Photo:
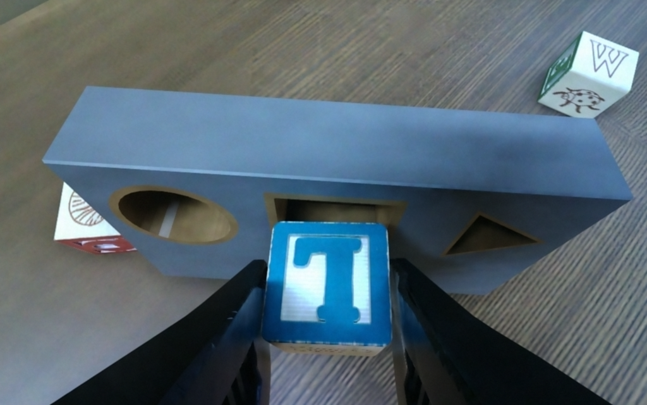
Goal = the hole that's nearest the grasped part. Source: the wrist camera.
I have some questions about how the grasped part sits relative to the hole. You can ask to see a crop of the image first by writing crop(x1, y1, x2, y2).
crop(200, 175, 430, 405)
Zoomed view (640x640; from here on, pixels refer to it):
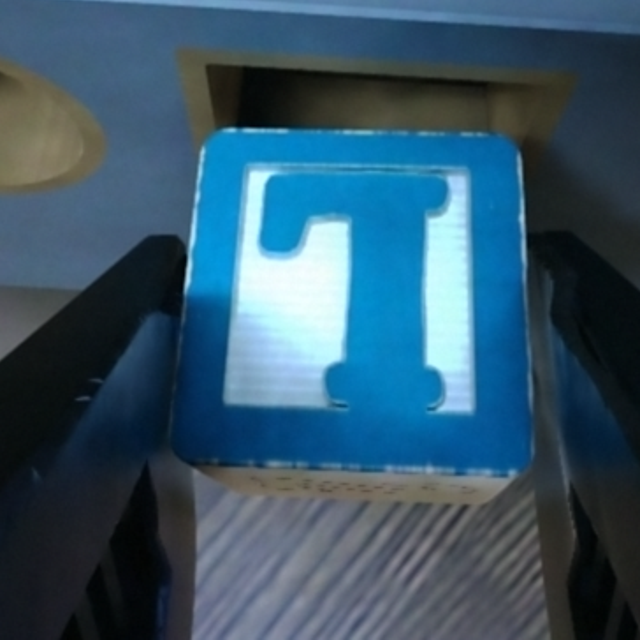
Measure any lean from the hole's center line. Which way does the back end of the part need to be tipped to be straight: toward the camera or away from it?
The back end needs to be tipped toward the camera.
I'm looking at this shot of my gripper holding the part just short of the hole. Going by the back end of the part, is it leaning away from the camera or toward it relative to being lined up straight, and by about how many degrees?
Away from the camera, 3°
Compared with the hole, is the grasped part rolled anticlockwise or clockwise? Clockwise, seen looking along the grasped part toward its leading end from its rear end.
anticlockwise
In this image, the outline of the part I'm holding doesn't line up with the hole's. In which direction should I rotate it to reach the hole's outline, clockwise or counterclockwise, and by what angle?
Clockwise, 5°.
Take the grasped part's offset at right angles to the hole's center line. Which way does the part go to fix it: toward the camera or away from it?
Toward the camera, 4.1 mm.
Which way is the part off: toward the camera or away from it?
Away from the camera, 4.1 mm.
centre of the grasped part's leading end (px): (364, 186)
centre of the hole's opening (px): (366, 150)
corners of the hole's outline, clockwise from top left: (204, 63), (547, 84), (490, 217), (227, 201)
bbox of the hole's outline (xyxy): [204, 63, 547, 217]
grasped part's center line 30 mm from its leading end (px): (354, 483)
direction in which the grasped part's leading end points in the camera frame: [0.04, -0.88, 0.47]
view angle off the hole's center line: 63°
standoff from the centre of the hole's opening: 2.2 mm
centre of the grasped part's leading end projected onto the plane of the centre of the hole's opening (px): (365, 167)
